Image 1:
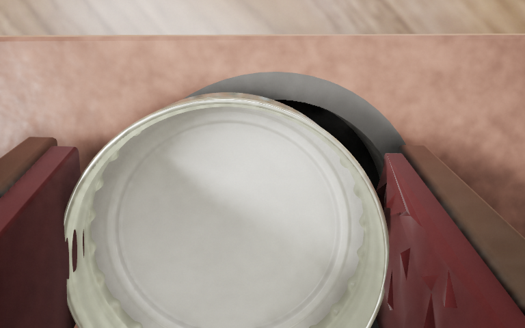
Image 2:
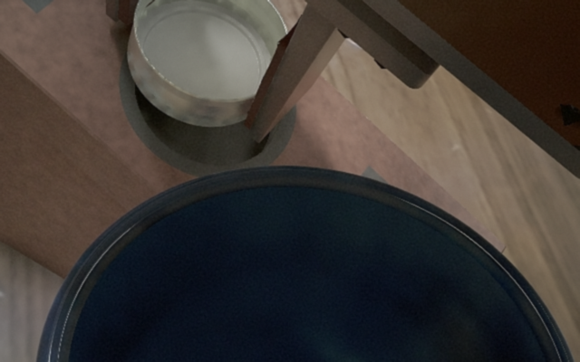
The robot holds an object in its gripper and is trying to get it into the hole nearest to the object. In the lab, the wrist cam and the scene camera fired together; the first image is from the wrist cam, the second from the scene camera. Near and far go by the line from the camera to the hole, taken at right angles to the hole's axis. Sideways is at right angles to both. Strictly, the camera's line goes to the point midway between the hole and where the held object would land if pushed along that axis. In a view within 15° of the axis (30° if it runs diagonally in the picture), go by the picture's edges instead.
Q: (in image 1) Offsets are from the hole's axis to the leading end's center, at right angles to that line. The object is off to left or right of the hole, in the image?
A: Left

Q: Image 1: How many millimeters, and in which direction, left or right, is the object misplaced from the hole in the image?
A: 5.5 mm, left

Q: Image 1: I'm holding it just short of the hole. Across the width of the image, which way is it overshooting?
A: To the left.

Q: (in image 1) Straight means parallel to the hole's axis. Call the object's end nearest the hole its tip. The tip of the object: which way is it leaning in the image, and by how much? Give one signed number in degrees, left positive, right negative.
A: -6°

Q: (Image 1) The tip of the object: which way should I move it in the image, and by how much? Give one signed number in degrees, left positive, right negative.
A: 6°

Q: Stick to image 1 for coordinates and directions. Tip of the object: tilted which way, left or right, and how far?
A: 6° to the right

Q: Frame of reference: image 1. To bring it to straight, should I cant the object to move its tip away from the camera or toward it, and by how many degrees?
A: Tip toward the camera, 4°

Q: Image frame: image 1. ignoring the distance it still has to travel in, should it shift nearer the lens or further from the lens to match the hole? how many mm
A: further from the lens, 4.6 mm

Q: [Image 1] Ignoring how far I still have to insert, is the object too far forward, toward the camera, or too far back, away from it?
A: It's too far forward.
